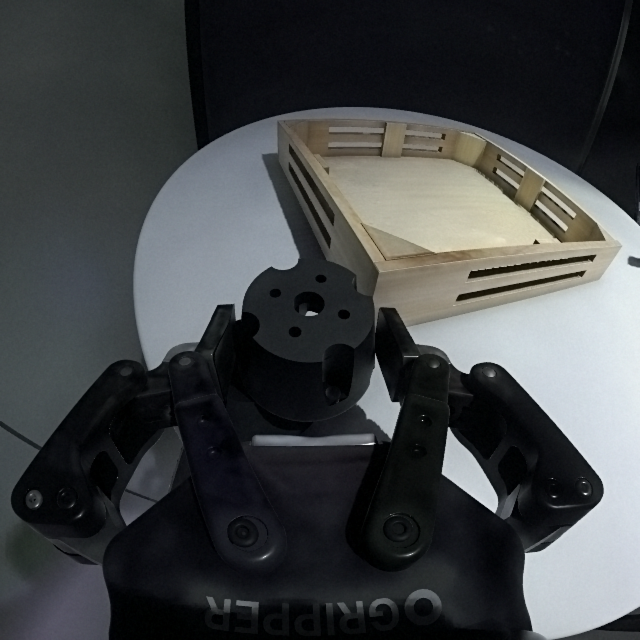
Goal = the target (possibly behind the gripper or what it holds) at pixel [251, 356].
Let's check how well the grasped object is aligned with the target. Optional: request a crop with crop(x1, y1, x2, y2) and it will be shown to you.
crop(90, 190, 470, 570)
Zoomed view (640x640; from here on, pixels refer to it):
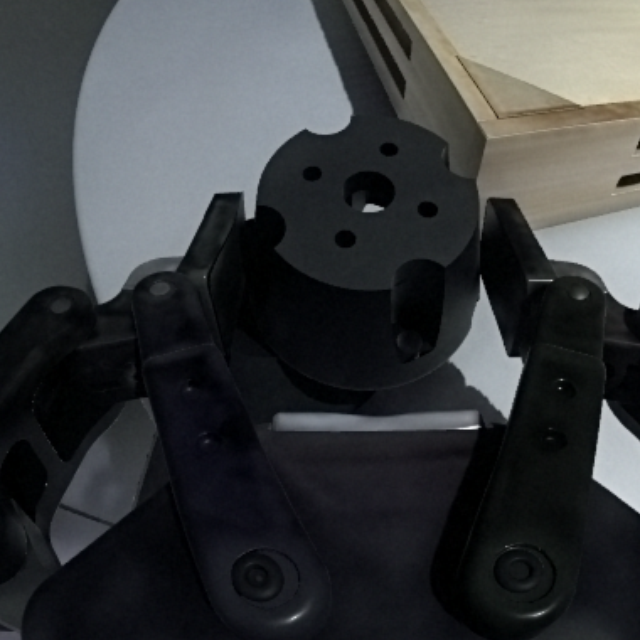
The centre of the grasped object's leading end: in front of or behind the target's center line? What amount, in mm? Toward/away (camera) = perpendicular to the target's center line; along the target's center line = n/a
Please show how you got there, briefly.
Bottom at (364, 278), target at (271, 279)
Gap along the axis ≈ 3.0 mm
Pushed straight on, it lands at (364, 284)
Its miss has a component of 14.4 px toward the viewer
Scale that way ≈ 3.07 px/mm
Offset = 14.4 / 3.07 = 4.7 mm
So: 4.7 mm in front
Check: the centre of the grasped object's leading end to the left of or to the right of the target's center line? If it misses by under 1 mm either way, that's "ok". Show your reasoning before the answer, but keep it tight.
Bottom at (364, 278), target at (271, 279)
Gap along the axis ≈ 3.0 mm
Pushed straight on, it lands at (364, 284)
Its miss has a component of 92.2 px to the right
Scale that way ≈ 3.64 px/mm
Offset = 92.2 / 3.64 = 25.3 mm
So: Right
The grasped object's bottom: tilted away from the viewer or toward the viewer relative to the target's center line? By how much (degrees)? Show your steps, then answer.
If it were straight, the grasped object would be seen about 33° from end-on
It's seen about 30° from end-on
Its rear end leans 33 - 30 = 3° toward the viewer, so its bottom points away from the viewer
So: 3° away
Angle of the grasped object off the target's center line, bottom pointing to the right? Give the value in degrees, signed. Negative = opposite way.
0
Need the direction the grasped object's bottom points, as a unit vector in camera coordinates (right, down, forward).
[-0.06, 0.59, 0.81]
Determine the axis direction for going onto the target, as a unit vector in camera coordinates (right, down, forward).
[-0.05, 0.63, 0.77]
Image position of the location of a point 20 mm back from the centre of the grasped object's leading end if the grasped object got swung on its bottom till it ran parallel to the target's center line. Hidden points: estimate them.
(365, 233)
